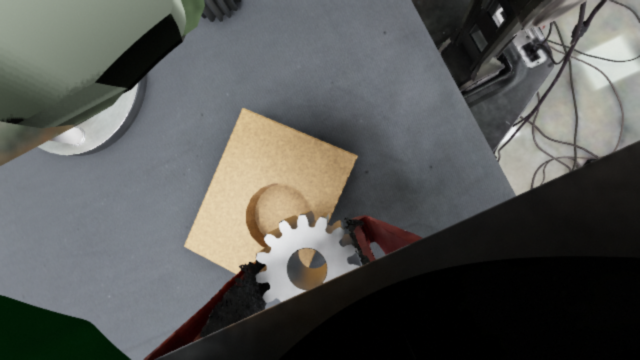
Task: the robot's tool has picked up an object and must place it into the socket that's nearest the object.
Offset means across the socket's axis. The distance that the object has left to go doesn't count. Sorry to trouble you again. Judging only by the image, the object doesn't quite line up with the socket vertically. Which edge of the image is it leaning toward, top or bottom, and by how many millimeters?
Bottom, 12.6 mm

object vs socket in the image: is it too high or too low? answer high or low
low

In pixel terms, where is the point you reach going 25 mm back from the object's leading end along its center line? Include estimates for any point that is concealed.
(307, 268)

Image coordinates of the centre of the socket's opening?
(277, 217)

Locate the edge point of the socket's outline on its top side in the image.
(278, 183)

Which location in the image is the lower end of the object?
(313, 252)

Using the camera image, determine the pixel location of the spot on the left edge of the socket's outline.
(245, 216)

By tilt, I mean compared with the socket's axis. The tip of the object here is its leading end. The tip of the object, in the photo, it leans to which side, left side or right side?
left

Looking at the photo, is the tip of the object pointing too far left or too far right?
It's pointing too far left.

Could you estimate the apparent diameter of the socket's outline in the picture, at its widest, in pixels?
68 px

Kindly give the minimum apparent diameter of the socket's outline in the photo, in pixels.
65 px

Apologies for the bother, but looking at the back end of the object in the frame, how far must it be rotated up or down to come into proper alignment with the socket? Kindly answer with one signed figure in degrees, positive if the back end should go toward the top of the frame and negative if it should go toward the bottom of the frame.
-4°

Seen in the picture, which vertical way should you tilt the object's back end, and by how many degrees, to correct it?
Down, 4°

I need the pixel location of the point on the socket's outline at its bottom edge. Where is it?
(277, 251)

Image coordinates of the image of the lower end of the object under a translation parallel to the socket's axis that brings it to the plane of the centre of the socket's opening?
(320, 237)

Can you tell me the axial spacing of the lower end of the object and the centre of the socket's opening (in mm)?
32.1 mm

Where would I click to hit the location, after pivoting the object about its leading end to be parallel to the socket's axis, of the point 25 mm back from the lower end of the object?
(304, 273)
